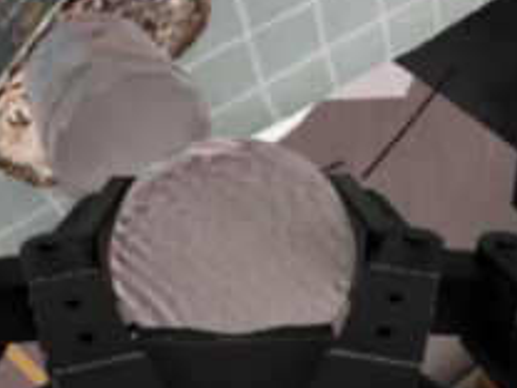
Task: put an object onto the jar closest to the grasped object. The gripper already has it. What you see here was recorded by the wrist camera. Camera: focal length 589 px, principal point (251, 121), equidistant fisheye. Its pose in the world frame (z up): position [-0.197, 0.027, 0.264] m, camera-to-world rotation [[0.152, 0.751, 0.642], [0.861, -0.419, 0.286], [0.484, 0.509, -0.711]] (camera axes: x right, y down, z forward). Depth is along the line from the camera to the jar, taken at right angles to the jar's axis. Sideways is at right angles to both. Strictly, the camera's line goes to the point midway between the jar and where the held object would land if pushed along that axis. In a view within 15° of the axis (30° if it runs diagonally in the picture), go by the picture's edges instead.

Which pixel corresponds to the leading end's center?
(232, 245)

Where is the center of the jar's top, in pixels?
(134, 148)

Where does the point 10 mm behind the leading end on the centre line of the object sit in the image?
(232, 268)

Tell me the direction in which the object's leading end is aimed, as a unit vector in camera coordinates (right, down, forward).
[-0.04, -0.33, 0.94]

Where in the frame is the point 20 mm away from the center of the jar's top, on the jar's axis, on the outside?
(161, 190)

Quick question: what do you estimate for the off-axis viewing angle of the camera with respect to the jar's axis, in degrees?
40

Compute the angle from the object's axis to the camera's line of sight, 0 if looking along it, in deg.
31

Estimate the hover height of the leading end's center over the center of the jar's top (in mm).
45.4

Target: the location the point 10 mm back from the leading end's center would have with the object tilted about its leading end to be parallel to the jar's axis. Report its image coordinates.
(252, 274)

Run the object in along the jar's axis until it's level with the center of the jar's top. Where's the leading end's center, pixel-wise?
(158, 141)

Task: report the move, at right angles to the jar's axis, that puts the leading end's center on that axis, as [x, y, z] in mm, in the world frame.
[-1.5, -7.2, 0.0]

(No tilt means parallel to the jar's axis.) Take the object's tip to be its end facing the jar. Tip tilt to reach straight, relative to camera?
26° toward the camera.

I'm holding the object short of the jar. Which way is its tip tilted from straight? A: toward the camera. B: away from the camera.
B

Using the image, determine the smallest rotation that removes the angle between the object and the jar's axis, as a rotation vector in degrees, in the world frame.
[-22, 21, 0]

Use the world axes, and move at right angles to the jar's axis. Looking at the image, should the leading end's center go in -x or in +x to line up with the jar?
-x

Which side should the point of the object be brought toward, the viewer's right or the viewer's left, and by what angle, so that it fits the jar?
The viewer's left, 18°

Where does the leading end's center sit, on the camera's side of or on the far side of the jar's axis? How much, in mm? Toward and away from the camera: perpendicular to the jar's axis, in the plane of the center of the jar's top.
2.8 mm to the far side

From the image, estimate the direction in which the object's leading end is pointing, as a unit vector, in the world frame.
[0.35, 0.37, -0.86]
